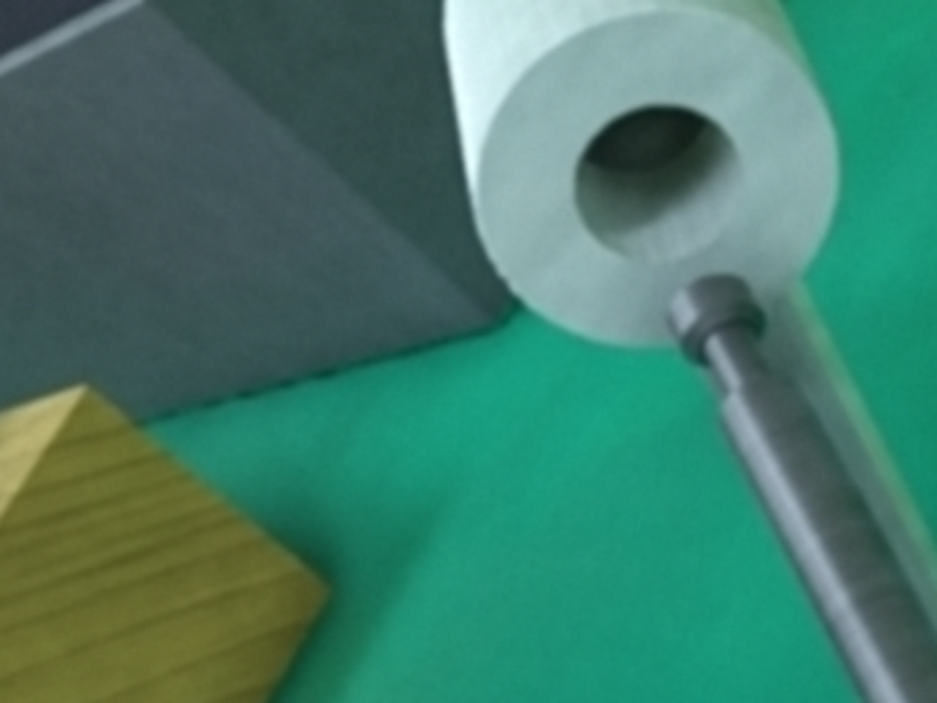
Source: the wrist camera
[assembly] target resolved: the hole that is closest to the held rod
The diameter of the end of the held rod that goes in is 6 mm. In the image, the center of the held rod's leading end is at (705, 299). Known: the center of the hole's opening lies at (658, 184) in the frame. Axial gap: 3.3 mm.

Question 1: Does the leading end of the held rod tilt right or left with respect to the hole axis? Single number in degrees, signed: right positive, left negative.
-8

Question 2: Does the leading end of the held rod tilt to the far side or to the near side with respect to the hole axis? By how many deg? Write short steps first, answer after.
If it were straight, the held rod would be seen about 27° from end-on
It's seen about 49° from end-on
Its tail end leans 49 - 27 = 22° to the far side, so its leading end points to the near side
So: near side, 22°

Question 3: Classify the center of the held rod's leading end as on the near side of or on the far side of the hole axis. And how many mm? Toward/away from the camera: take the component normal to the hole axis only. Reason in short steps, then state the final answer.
Leading end at (705, 299), hole at (658, 184)
Gap along the axis ≈ 3.3 mm
Pushed straight in, it lands at (698, 278)
Its miss has a component of 101.3 px to the far side
Scale that way ≈ 13.67 px/mm
Offset = 101.3 / 13.67 = 7.4 mm
So: far side, 7.4 mm

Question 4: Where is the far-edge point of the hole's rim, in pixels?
(682, 258)

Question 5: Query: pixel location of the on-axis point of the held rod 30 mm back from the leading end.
(886, 640)

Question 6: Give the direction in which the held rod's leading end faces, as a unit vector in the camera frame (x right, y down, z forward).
[-0.35, -0.70, 0.63]

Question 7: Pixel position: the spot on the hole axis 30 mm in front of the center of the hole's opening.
(725, 395)

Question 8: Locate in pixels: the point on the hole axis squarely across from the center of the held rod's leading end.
(665, 204)
